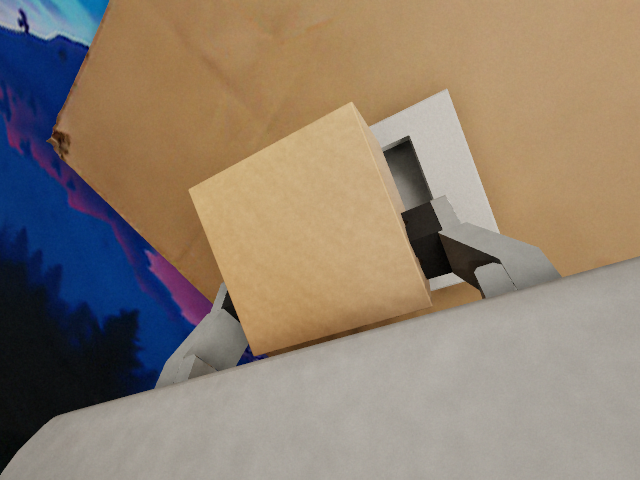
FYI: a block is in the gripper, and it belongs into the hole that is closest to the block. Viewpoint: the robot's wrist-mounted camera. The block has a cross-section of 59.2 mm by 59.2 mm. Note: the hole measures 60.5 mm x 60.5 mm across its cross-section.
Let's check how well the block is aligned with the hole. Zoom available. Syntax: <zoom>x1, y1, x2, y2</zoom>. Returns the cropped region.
<zoom>150, 30, 530, 410</zoom>
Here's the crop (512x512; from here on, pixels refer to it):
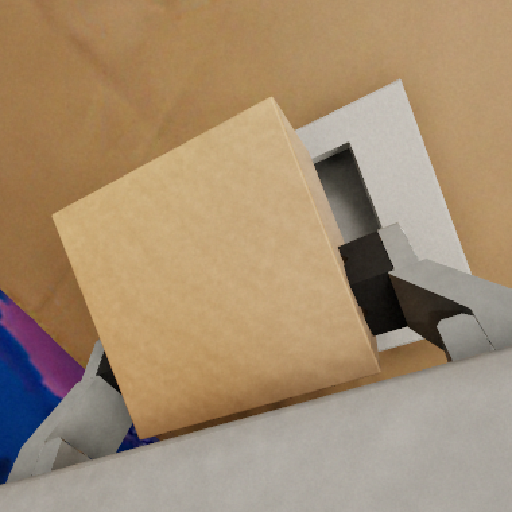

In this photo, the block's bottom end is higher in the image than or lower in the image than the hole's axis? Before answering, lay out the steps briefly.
Leading end at [260, 265], hole at [300, 252]
Gap along the axis ≈ 14.7 mm
Pushed straight in, it lands at [267, 259]
Its miss has a component of 7.8 px toward the bottom of the picture
Scale that way ≈ 2.58 px/mm
Offset = 7.8 / 2.58 = 3.0 mm
Final answer: Lower

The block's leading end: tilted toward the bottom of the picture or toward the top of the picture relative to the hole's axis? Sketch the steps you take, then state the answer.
Leading end at [260, 265]
50 mm back along its center line: [213, 280]
If it were straight, that would be at [220, 299]
The difference has a component of 17.4 px toward the top of the picture
At about 4.01 px/mm, that's 17.4 / 4.01 = 4.3 mm
Its tail end leans asin(4.3 / 50) = 5° that way, so its leading end points toward the bottom of the picture
Final answer: Down

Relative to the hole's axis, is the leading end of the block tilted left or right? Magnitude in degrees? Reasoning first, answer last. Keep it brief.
Leading end at [260, 265]
50 mm back along its center line: [213, 280]
If it were straight, that would be at [220, 299]
The difference has a component of 7.1 px left
At about 3.95 px/mm, that's 7.1 / 3.95 = 1.8 mm
Its tail end leans asin(1.8 / 50) = 2° that way, so its leading end points right
Final answer: Right, 2 deg

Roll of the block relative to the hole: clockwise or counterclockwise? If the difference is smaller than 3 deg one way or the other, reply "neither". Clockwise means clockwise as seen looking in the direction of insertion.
neither
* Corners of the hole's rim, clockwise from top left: [200, 209], [349, 141], [409, 299], [258, 347]
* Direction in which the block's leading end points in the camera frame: [0.30, -0.12, 0.95]
